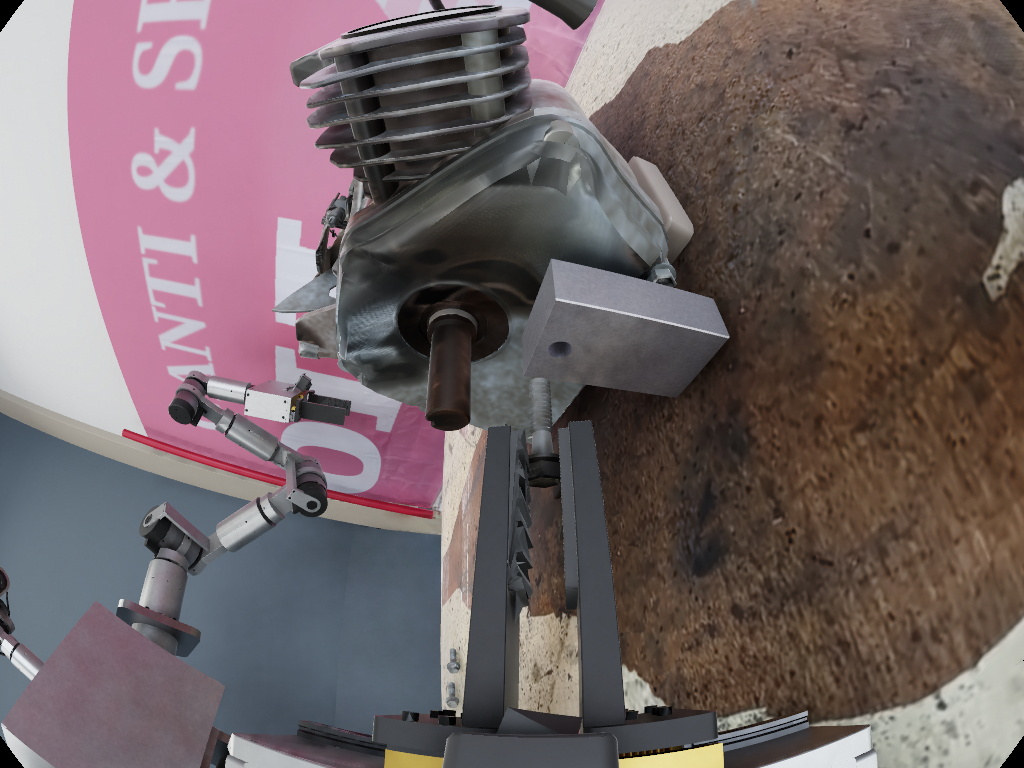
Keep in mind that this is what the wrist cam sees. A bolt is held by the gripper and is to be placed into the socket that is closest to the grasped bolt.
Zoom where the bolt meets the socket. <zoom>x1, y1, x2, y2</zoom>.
<zoom>450, 300, 630, 480</zoom>
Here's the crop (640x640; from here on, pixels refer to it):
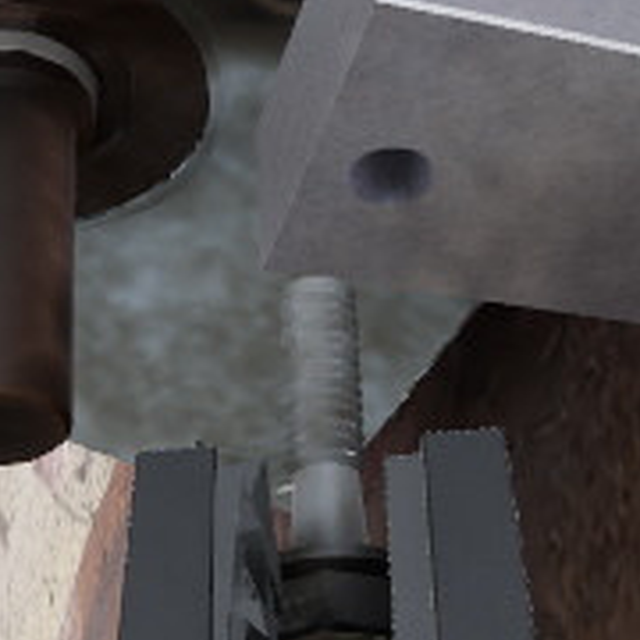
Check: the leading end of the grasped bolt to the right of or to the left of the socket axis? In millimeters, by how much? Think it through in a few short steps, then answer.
Leading end at (317, 297), socket at (391, 177)
Gap along the axis ≈ 16.1 mm
Pushed straight in, it lands at (311, 175)
Its miss has a component of 79.6 px to the left
Scale that way ≈ 9.31 px/mm
Offset = 79.6 / 9.31 = 8.5 mm
Answer: 8.5 mm left
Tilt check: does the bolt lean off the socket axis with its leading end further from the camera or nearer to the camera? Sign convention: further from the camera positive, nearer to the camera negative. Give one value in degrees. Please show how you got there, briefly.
If it were straight, the bolt would be seen about 54° from end-on
It's seen about 58° from end-on
Its back end leans 58 - 54 = 4° further from the camera, so its leading end points nearer to the camera
Answer: -4
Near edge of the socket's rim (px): (389, 147)
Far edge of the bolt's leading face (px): (319, 317)
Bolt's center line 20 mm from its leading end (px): (326, 477)
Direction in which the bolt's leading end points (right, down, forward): [-0.01, -0.85, 0.53]
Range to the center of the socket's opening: 16.4 cm
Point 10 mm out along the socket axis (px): (398, 250)
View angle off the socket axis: 49°
